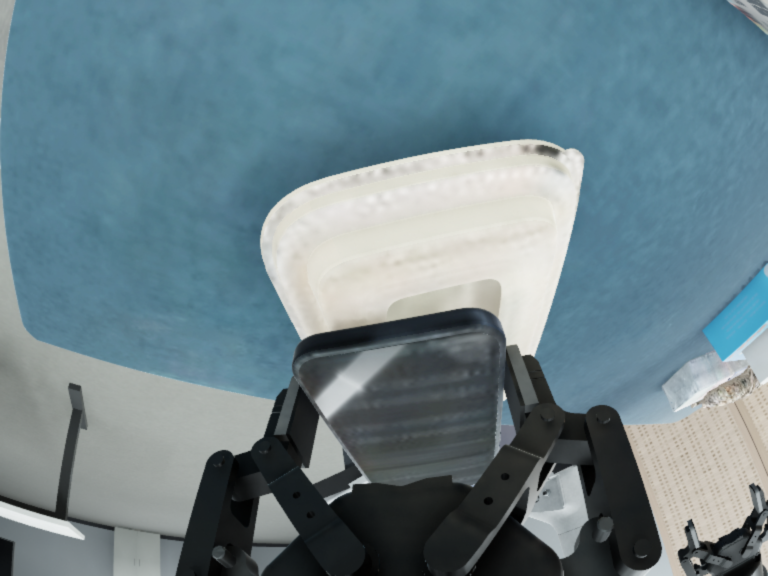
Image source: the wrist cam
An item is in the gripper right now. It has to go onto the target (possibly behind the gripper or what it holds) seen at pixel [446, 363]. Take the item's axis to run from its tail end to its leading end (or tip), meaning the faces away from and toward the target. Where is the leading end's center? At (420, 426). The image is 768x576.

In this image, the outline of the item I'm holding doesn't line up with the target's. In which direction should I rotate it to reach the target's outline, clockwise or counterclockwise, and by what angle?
Clockwise, 3°.

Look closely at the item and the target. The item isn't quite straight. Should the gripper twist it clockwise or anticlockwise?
clockwise

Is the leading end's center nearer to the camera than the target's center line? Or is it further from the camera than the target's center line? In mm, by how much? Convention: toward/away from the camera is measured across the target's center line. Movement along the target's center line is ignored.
30.2 mm further

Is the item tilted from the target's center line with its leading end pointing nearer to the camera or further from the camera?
further

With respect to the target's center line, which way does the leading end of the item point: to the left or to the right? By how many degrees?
7 degrees right

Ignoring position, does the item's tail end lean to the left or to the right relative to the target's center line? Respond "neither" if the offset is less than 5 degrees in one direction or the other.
left
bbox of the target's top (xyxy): [313, 226, 559, 433]
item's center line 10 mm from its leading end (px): (421, 442)
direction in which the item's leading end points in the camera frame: [-0.02, -0.66, 0.75]
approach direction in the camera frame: [-0.16, -0.73, 0.66]
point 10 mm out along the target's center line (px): (451, 380)
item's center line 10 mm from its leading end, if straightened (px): (423, 443)
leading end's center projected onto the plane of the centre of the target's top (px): (413, 398)
